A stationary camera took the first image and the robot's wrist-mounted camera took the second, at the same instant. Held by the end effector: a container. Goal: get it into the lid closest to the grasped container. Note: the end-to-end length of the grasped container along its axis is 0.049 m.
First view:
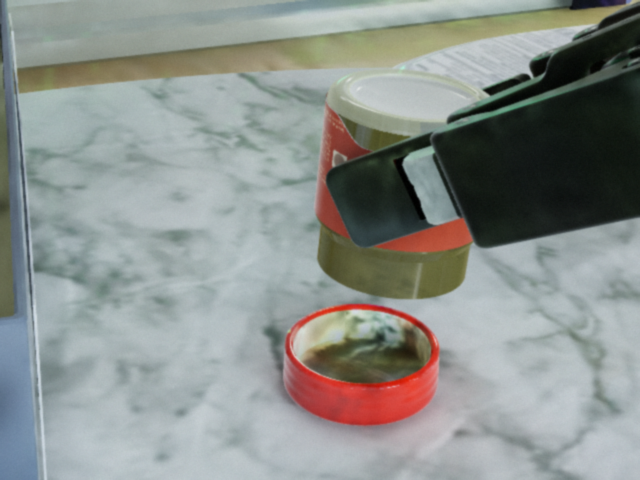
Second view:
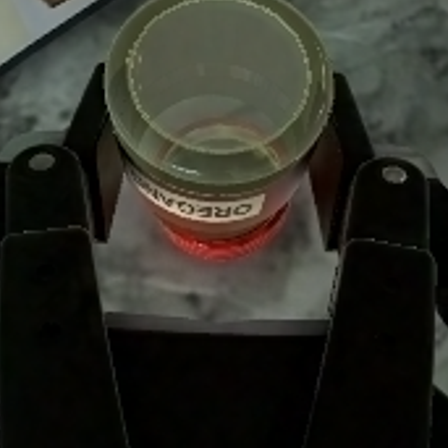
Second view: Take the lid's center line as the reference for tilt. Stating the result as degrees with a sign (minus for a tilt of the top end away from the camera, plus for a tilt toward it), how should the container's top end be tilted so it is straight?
-3.4°
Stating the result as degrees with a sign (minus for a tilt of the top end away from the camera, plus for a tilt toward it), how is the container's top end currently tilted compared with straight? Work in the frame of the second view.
+3.4°
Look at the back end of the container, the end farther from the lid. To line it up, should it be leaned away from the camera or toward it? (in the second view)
Away
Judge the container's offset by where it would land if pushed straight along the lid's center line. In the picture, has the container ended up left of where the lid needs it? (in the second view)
Yes
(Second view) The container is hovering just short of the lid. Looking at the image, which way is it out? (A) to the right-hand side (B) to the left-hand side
B
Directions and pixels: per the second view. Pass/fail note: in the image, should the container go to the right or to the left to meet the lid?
To the right
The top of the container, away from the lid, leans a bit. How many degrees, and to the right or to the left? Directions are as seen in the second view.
3.9° to the right
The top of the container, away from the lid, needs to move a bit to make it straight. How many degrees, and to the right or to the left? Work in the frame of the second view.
3.9° to the left
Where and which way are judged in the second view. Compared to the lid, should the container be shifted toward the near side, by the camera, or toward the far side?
Toward the far side, 8 mm.
